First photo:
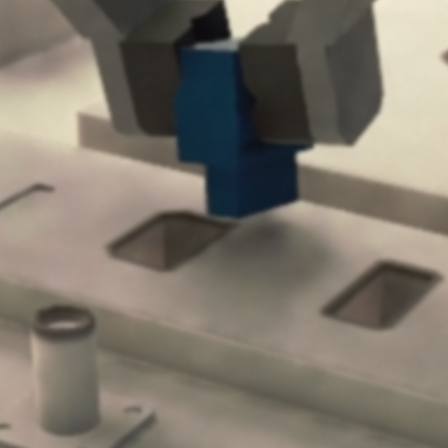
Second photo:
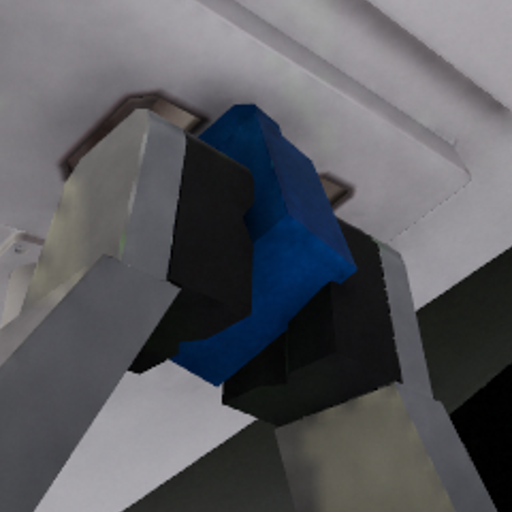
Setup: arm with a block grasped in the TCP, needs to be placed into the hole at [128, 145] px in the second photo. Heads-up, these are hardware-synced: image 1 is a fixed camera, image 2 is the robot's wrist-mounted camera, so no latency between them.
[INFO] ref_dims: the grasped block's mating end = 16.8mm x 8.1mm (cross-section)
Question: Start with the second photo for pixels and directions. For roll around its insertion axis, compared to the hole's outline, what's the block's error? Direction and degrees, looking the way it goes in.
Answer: Clockwise 7.1°
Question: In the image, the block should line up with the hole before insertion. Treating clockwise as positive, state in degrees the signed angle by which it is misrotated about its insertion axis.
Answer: +7.1°
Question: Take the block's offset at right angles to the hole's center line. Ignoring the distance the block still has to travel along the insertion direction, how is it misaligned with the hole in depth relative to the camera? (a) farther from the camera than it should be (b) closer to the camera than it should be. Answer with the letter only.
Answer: b
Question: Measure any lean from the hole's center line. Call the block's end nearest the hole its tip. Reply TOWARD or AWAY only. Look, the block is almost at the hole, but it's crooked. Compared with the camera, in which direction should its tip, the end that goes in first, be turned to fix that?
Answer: TOWARD
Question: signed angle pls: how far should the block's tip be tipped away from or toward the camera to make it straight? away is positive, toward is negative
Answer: -12.5°
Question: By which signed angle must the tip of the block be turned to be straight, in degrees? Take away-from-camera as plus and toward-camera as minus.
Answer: -12.5°
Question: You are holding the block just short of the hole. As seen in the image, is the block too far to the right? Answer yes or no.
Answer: Yes
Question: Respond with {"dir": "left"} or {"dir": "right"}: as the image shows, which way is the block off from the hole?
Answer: {"dir": "right"}
